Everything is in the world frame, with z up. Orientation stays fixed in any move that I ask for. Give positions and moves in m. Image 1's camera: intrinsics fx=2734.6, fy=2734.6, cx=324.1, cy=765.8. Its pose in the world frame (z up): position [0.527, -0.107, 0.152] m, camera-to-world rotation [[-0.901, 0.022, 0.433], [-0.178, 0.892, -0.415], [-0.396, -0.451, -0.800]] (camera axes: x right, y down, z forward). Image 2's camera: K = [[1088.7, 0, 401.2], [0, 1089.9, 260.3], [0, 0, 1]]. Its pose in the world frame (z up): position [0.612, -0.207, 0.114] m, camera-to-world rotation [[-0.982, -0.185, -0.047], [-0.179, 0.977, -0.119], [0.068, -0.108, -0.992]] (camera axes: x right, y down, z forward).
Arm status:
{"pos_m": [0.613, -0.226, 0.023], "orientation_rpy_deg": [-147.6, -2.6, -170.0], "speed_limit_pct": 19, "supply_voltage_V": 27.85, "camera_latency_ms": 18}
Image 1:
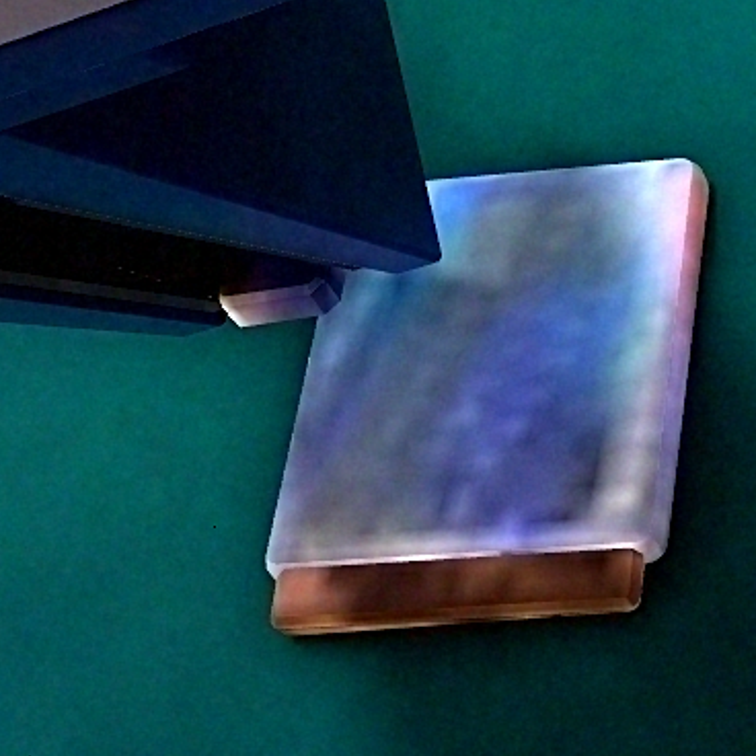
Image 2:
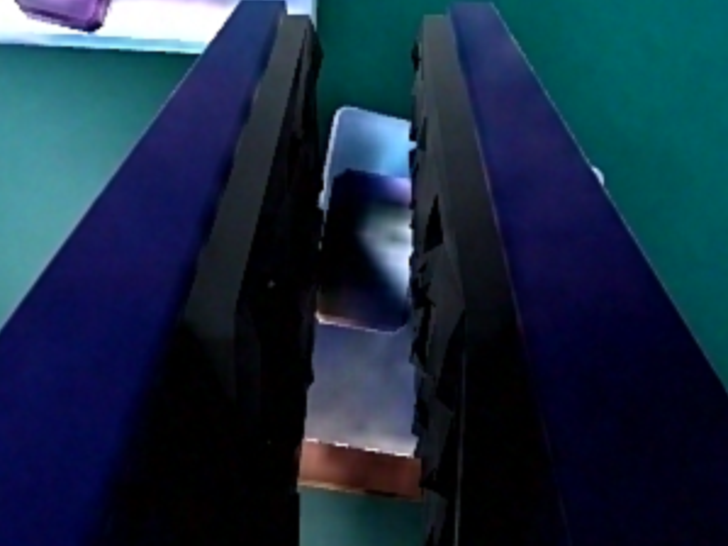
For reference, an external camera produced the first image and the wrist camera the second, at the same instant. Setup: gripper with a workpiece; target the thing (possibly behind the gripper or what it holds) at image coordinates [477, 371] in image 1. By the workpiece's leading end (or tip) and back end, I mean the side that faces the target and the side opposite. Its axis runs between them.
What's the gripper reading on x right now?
0.613

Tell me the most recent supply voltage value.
27.85 V
